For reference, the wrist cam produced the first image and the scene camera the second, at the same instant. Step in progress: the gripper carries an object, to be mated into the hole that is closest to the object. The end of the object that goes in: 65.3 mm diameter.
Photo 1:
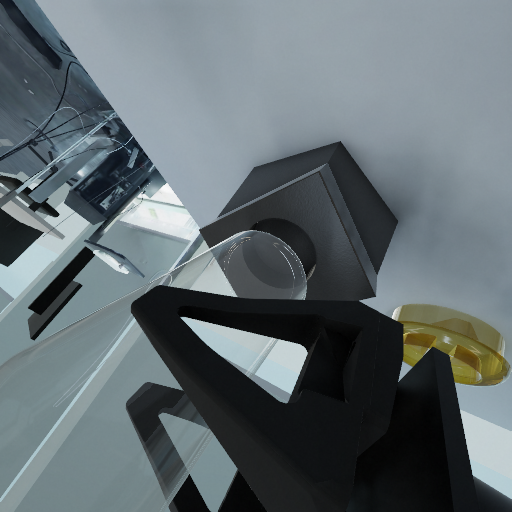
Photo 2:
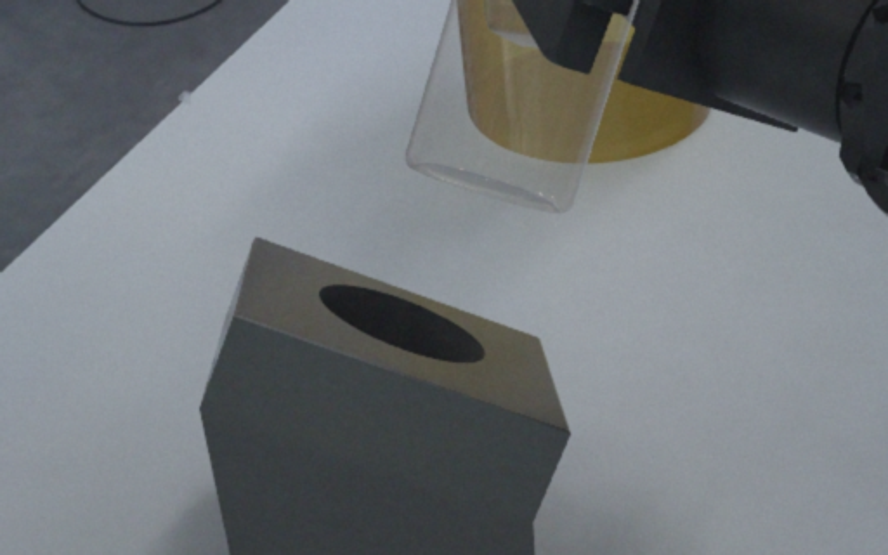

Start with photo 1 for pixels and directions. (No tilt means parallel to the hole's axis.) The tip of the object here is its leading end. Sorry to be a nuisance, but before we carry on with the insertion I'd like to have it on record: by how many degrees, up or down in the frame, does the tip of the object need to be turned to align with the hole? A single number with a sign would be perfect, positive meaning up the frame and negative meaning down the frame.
+3°

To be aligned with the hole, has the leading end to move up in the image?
No

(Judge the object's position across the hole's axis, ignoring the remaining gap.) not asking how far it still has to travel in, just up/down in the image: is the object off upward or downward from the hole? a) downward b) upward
b

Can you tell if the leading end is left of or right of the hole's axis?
Right

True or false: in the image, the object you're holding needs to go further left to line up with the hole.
True

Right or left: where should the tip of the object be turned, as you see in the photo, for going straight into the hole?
left

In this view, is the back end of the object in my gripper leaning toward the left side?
Yes

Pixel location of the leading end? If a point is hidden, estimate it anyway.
(261, 276)

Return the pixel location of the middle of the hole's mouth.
(277, 255)

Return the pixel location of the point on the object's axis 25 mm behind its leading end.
(242, 293)

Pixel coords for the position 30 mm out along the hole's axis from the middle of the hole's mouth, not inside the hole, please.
(265, 271)

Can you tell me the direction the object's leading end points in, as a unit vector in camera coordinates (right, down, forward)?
[0.47, -0.35, 0.81]

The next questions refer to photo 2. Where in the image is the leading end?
(486, 188)

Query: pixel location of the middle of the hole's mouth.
(402, 322)

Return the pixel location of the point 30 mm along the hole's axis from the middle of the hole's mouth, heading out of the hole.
(431, 250)

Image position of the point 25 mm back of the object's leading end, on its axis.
(506, 124)

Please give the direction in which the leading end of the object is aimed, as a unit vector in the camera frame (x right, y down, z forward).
[-0.29, 0.95, 0.15]

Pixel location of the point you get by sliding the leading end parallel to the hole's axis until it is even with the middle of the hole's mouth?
(431, 327)

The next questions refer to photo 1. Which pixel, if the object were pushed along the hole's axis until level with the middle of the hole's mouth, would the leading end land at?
(285, 243)

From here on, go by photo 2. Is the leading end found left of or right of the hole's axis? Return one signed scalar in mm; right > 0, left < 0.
11

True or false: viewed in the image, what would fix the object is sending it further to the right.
False
